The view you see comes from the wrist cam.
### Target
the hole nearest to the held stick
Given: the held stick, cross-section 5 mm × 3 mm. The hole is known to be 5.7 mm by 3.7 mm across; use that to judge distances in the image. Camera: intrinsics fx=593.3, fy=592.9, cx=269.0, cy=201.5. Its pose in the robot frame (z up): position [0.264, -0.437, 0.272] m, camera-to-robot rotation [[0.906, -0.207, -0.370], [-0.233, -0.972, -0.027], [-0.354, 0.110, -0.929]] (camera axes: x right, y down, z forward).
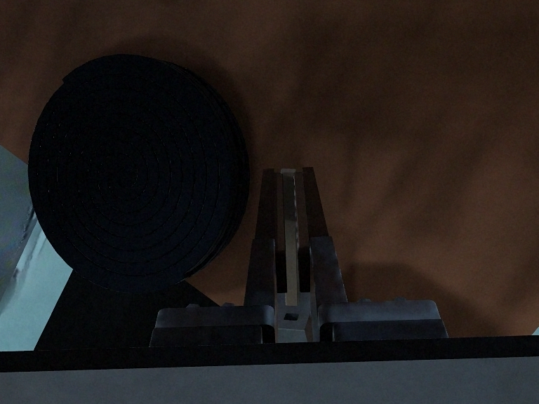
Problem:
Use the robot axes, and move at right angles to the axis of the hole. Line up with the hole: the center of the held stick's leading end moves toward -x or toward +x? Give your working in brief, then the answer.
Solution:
Move to the right ≈ -1.7 mm, along [0.93, 0.02, -0.38]
Move away from the viewer ≈ 2.4 mm, along [-0.33, 0.51, -0.80]
x: -1.7 × 0.93 + 2.4 × -0.33 = -2.4 mm
=> -x
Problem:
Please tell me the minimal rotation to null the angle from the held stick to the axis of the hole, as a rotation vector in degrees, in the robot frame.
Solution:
[7, -5, 7]
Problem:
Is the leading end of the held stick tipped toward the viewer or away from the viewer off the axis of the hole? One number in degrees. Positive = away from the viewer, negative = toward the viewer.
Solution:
-4
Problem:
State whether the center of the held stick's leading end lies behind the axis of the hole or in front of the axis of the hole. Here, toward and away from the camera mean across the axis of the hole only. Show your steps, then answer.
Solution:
Leading end at (292, 303), hole at (291, 316)
Gap along the axis ≈ 9.0 mm
Pushed straight in, it lands at (296, 320)
Its miss has a component of 4.3 px toward the viewer
Scale that way ≈ 1.76 px/mm
Offset = 4.3 / 1.76 = 2.4 mm
=> In front
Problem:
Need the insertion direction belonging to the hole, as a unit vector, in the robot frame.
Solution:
[-0.18, -0.86, -0.47]
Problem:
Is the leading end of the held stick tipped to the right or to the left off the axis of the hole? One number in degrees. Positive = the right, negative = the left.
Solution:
-10
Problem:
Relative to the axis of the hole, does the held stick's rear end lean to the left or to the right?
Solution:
Right
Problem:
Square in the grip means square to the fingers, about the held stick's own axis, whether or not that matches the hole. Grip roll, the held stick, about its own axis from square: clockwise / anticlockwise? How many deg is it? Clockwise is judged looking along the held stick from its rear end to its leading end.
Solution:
Clockwise, 8°
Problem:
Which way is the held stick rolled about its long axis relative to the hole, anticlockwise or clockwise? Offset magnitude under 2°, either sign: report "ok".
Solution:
Anticlockwise
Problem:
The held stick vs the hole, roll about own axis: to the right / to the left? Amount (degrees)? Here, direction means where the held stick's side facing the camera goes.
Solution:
Right, 10°
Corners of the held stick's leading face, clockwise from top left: (286, 300), (299, 301), (298, 306), (285, 305)
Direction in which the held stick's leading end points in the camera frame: [0.04, 0.89, 0.46]
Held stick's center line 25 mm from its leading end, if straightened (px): (279, 253)
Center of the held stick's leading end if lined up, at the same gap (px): (287, 300)
